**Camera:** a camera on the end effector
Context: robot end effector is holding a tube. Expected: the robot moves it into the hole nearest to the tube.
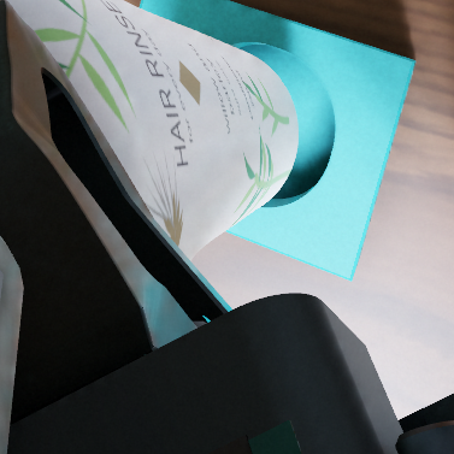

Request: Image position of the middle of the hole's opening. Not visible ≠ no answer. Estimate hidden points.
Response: x=257, y=123
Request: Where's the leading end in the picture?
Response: x=217, y=130
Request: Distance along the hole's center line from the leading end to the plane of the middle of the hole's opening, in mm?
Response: Can't tell exactly when looking along the axis: about 15 to 50 mm. A side view would help.
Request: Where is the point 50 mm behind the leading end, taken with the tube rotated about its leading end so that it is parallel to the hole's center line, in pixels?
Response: x=178, y=141
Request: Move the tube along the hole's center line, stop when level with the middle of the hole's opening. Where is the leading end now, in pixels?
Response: x=236, y=125
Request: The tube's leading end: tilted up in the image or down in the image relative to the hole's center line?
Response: Down
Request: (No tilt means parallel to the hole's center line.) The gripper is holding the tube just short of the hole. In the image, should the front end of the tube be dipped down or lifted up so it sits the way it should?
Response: up
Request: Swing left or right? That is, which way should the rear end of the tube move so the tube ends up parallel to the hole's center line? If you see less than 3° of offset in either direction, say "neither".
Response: neither
